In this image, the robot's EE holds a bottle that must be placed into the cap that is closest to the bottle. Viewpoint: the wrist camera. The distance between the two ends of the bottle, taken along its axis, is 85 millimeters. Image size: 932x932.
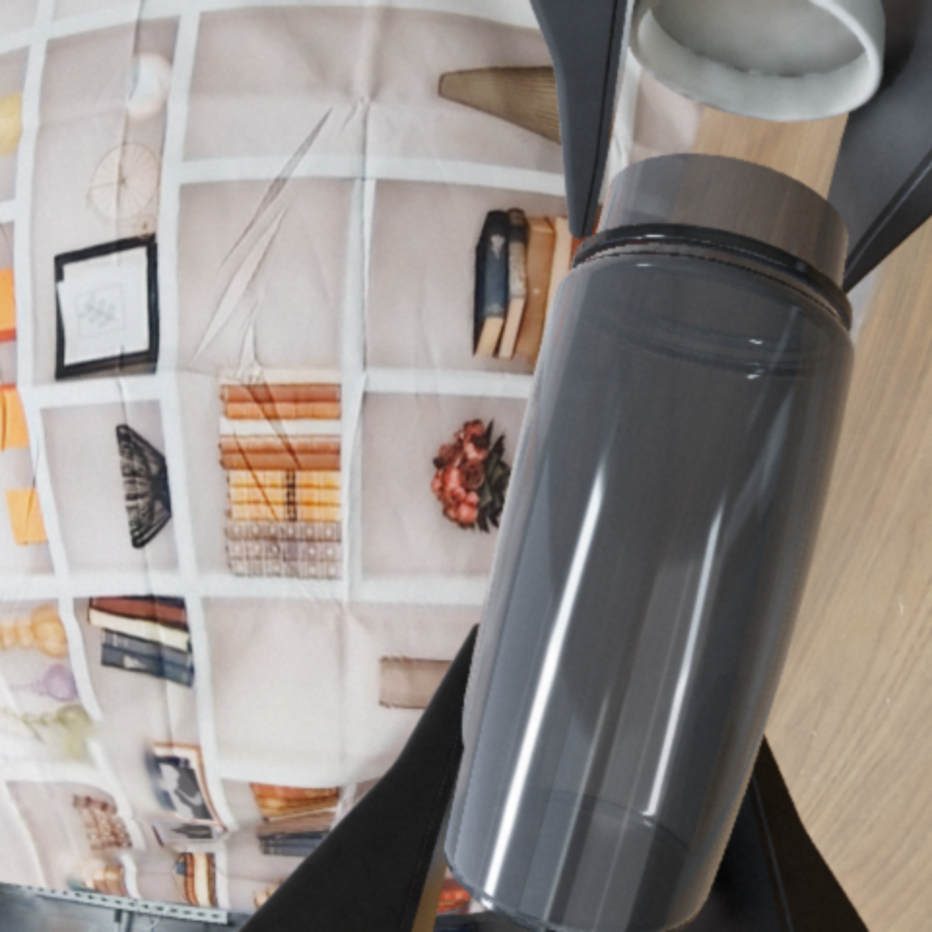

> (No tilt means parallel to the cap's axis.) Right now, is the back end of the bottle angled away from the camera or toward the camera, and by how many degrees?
Toward the camera, 4.9 degrees

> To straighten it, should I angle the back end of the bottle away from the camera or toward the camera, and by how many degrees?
Away from the camera, 4.9 degrees

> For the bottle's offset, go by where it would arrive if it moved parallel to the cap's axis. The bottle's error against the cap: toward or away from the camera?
Toward

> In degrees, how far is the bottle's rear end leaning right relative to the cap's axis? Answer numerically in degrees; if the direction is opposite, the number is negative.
-1.2
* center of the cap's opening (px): (753, 58)
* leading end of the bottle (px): (726, 220)
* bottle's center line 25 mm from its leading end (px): (687, 404)
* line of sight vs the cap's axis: 52.3°
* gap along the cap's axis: 28.5 mm
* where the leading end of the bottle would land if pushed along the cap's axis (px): (754, 52)
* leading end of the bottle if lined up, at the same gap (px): (725, 225)
